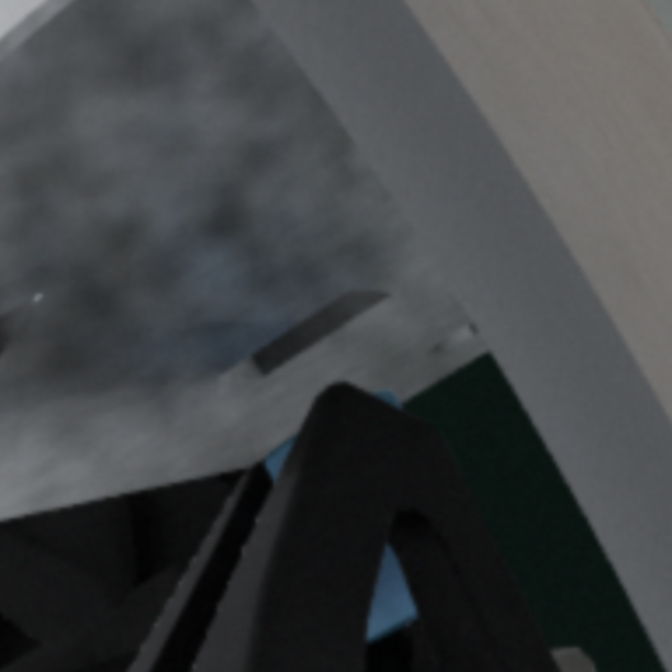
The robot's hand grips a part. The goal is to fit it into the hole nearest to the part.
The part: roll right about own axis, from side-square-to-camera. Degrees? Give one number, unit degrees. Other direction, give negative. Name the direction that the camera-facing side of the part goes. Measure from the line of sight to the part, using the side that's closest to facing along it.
-30
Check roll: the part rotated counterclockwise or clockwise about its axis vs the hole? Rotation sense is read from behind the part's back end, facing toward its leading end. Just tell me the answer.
counterclockwise
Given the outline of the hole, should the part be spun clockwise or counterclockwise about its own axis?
clockwise
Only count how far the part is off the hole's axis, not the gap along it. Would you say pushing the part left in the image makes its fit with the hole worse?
Yes
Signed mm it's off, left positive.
2.6 mm
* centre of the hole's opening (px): [304, 336]
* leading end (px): [322, 419]
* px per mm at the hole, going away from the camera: 1.9
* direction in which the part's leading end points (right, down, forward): [-0.48, -0.87, 0.08]
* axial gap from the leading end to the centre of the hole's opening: 9.0 mm
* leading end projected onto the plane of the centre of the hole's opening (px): [283, 348]
